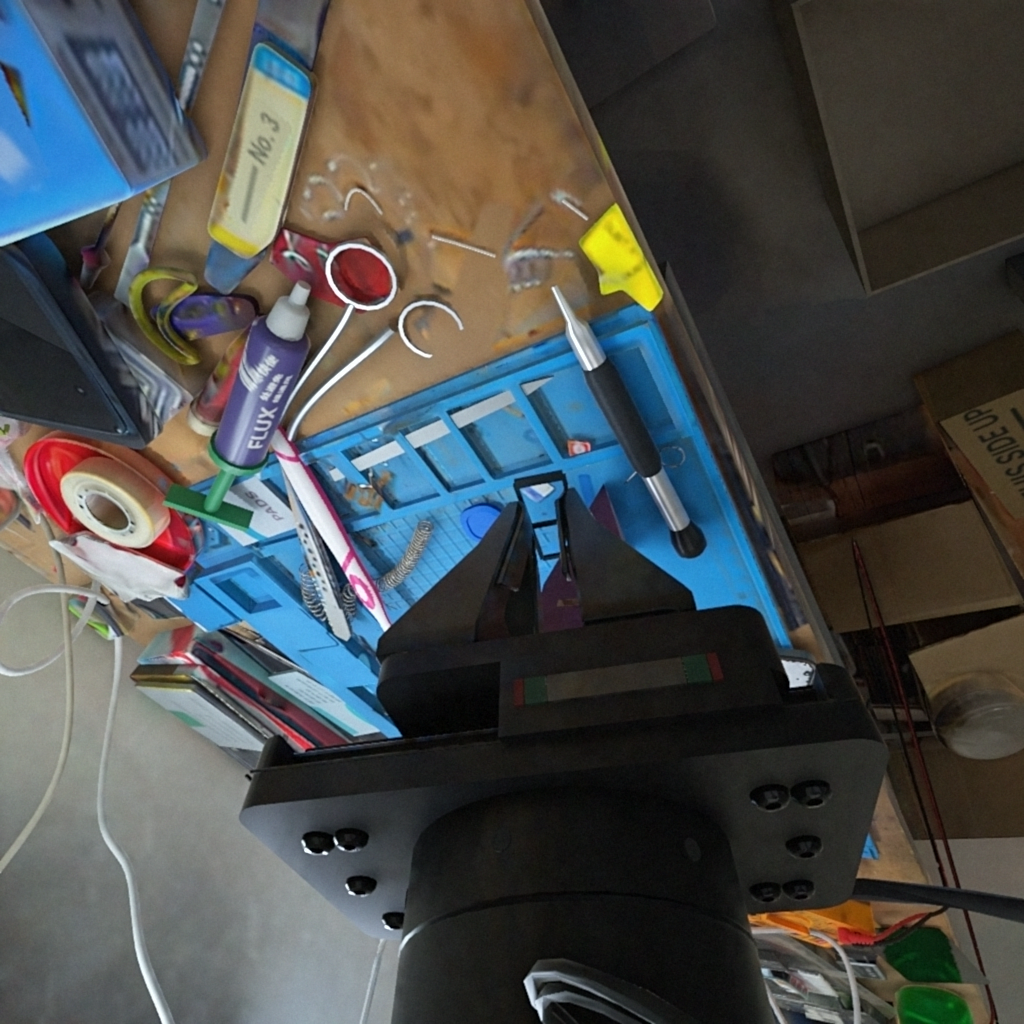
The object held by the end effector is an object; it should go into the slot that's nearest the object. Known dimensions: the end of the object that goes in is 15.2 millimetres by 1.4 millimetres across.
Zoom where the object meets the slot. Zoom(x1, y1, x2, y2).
zoom(420, 400, 670, 650)
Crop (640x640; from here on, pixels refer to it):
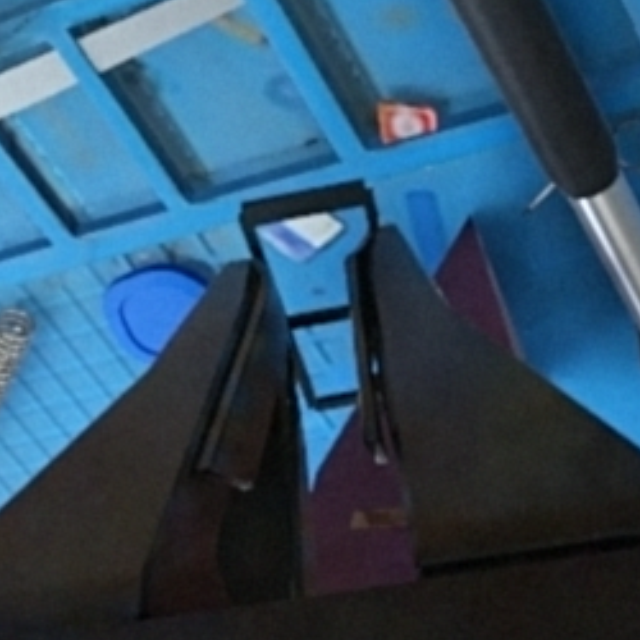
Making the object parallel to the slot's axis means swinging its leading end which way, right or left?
right
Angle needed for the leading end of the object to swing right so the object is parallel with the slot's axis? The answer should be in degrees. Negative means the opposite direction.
7
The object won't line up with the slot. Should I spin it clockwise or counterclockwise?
Spin it 12° clockwise.
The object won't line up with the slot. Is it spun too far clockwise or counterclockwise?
It's spun 12° too far counterclockwise.
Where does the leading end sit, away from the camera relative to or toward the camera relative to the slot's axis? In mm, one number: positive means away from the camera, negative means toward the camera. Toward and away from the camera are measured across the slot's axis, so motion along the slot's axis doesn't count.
-4.6
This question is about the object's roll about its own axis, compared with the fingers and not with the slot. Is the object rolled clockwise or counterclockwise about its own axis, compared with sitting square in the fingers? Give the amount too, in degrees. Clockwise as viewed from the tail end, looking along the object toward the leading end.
clockwise, 1°
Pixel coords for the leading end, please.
x=363, y=400
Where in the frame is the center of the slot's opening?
x=416, y=515
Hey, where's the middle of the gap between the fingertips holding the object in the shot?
x=331, y=297
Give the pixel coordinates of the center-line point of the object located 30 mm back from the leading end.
x=309, y=212
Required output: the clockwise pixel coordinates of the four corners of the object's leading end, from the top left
x=308, y=406, x=417, y=387, x=418, y=394, x=308, y=413
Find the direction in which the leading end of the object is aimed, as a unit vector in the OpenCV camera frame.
[0.25, 0.76, 0.59]
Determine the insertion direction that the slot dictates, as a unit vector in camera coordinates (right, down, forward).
[0.37, 0.72, 0.58]
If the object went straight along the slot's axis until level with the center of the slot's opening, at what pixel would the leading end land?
x=428, y=537
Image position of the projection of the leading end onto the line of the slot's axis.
x=351, y=380
